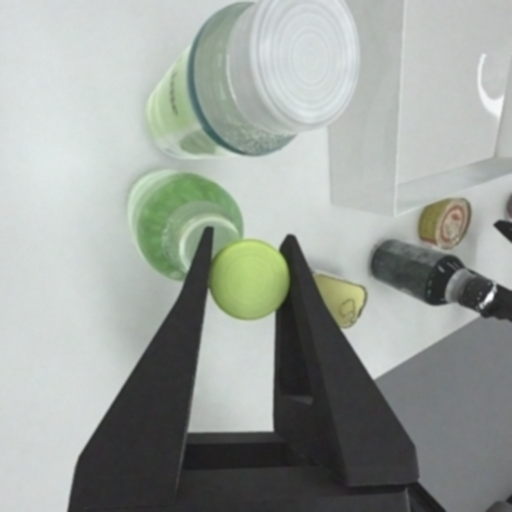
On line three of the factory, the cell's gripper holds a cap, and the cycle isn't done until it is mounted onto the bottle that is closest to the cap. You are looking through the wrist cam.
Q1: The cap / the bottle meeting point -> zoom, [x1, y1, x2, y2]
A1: [150, 170, 300, 320]
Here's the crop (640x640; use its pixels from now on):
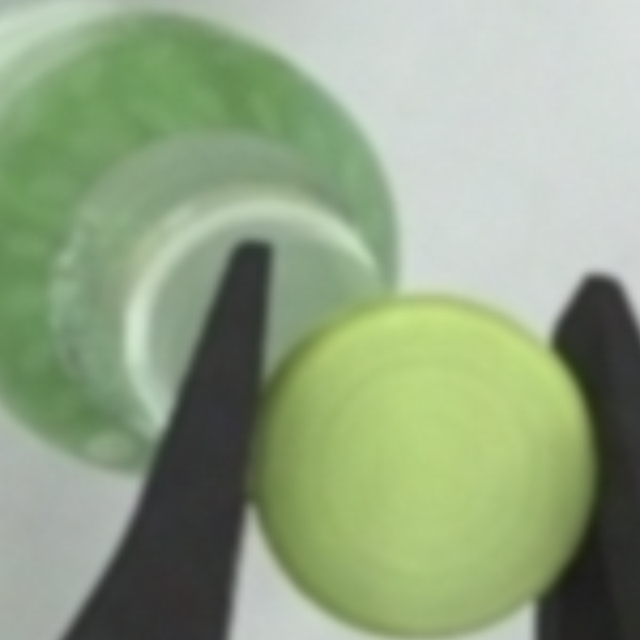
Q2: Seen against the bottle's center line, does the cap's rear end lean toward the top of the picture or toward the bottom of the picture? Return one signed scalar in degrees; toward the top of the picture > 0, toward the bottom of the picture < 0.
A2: +18
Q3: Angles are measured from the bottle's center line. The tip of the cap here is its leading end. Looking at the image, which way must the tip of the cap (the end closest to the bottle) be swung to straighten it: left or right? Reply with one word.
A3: left
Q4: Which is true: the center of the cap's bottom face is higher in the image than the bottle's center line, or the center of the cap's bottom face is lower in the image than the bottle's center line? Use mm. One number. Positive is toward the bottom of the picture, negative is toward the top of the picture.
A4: +4
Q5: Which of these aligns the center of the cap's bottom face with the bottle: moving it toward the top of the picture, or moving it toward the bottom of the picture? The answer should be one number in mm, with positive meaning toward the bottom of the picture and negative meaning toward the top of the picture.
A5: -4
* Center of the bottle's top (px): (293, 362)
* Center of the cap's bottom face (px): (412, 457)
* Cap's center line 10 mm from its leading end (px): (425, 468)
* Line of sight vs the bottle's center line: 26 deg
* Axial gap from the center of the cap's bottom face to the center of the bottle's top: 19 mm
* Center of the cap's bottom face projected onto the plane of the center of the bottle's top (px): (337, 394)
